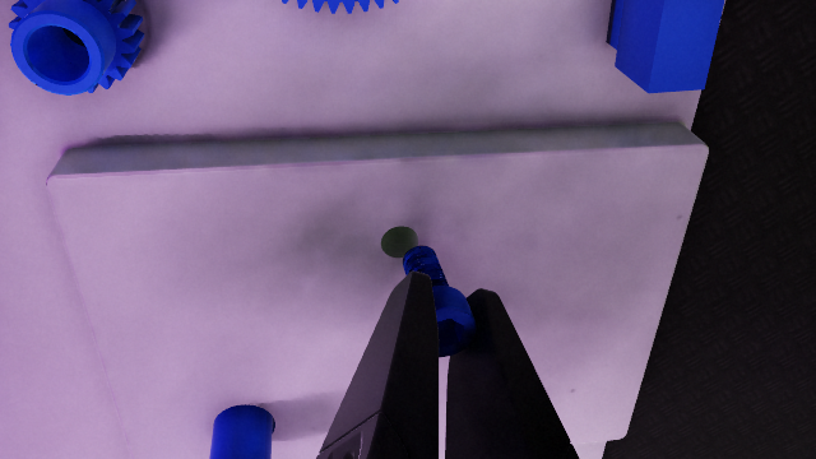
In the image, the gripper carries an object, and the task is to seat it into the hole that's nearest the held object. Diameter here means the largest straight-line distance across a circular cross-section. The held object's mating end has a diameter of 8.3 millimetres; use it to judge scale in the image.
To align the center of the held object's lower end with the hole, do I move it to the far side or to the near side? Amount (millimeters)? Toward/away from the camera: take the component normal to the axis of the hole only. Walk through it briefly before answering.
Leading end at (419, 259), hole at (399, 242)
Gap along the axis ≈ 5.1 mm
Pushed straight in, it lands at (415, 247)
Its miss has a component of 8.3 px to the far side
Scale that way ≈ 3.36 px/mm
Offset = 8.3 / 3.36 = 2.5 mm
=> 2.5 mm to the near side

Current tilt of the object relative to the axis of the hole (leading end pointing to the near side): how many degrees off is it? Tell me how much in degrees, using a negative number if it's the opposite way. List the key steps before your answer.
Leading end at (419, 259)
20 mm back along its center line: (435, 309)
If it were straight, that would be at (433, 313)
The difference has a component of 2.6 px to the near side
At about 3.57 px/mm, that's 2.6 / 3.57 = 0.7 mm
Its tail end leans asin(0.7 / 20) = 2° that way, so its leading end points to the far side
=> -2

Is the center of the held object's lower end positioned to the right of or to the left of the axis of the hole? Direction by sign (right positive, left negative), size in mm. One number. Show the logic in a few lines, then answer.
Leading end at (419, 259), hole at (399, 242)
Gap along the axis ≈ 5.1 mm
Pushed straight in, it lands at (415, 247)
Its miss has a component of 14.4 px right
Scale that way ≈ 4.11 px/mm
Offset = 14.4 / 4.11 = 3.5 mm
=> 3.5

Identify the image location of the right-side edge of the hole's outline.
(418, 237)

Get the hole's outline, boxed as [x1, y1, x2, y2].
[381, 226, 418, 257]

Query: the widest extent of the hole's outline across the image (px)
37

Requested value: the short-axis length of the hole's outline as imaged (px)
30

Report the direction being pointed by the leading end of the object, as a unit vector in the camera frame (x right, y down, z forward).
[-0.16, -0.50, 0.85]
